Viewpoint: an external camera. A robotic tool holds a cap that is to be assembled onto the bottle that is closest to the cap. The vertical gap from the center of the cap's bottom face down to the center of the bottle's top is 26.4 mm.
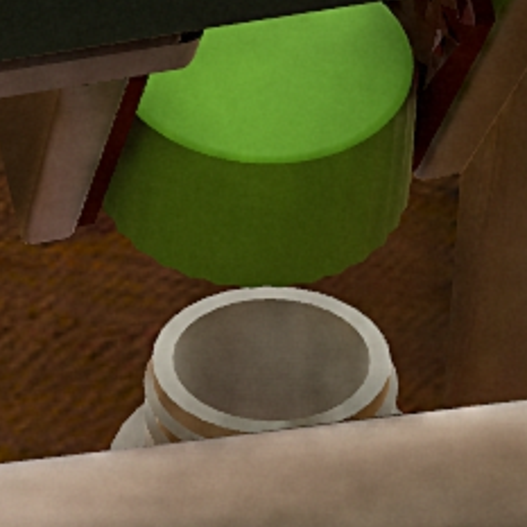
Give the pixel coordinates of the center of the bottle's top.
[271, 358]
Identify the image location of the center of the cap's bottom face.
[252, 176]
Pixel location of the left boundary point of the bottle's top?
[151, 356]
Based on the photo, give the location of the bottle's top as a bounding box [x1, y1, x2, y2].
[152, 286, 390, 433]
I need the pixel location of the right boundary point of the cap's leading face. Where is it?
[410, 183]
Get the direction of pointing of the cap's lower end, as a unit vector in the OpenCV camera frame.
[-0.03, 0.67, 0.74]
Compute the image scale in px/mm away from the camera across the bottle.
6.0
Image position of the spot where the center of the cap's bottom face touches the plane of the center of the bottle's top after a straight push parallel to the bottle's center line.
[249, 383]
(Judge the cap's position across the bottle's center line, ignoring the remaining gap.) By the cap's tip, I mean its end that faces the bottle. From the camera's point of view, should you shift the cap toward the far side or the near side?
The far side
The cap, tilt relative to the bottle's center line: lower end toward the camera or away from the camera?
Away
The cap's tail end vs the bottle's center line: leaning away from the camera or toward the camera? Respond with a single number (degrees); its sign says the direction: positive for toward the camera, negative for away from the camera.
8
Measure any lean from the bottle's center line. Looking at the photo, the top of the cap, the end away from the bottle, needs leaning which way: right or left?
left
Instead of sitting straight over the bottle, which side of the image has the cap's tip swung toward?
Left
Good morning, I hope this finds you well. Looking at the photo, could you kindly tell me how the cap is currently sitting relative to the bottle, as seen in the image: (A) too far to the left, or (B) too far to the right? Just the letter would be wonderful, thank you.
A
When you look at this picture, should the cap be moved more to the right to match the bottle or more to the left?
right
